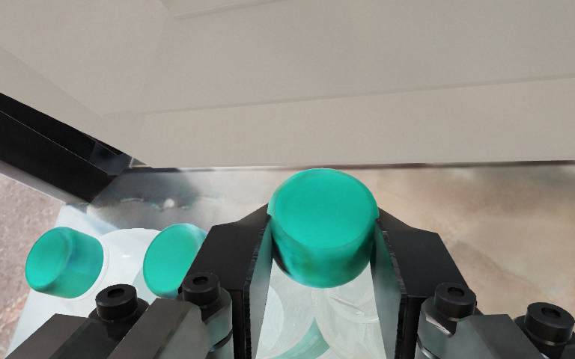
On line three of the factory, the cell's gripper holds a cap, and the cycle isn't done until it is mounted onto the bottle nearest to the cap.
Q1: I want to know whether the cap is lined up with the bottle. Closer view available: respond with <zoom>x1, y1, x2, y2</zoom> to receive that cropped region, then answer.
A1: <zoom>240, 169, 430, 359</zoom>
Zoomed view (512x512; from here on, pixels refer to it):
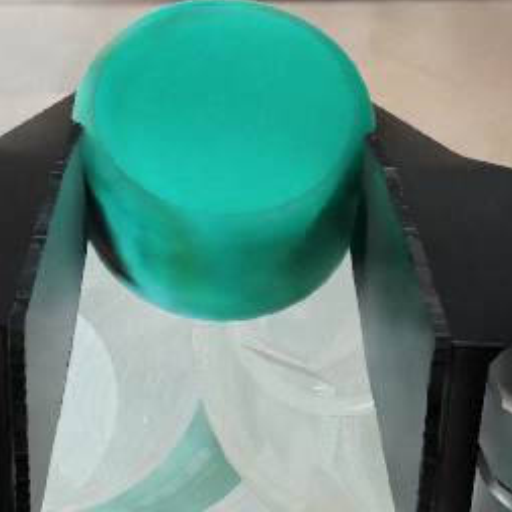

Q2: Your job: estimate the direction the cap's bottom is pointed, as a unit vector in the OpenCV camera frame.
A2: [0.03, 0.64, 0.77]

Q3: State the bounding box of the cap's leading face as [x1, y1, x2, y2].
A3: [80, 85, 357, 324]

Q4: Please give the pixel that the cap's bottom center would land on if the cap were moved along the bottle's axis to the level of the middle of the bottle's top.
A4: (265, 241)

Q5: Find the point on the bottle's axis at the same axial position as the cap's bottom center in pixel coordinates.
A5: (265, 220)

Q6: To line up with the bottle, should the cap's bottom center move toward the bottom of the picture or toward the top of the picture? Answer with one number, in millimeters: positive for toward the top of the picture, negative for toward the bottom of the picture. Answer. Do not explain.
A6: -3.4

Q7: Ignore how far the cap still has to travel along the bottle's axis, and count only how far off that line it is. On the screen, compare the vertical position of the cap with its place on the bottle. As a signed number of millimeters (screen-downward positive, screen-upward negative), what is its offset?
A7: -3.4 mm

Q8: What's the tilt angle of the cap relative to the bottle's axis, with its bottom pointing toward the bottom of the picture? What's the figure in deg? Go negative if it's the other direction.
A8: +14

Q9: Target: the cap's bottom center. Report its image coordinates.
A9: (218, 195)

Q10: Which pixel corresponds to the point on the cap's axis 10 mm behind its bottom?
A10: (221, 145)

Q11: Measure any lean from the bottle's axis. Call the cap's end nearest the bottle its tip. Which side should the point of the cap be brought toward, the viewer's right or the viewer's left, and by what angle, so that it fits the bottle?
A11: The viewer's right, 19°

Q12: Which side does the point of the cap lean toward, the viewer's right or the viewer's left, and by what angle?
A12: The viewer's left, 19°

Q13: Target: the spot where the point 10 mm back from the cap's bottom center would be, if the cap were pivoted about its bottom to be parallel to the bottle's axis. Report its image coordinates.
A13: (190, 167)

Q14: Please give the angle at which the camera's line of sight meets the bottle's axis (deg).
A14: 19

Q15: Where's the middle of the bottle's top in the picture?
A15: (307, 264)
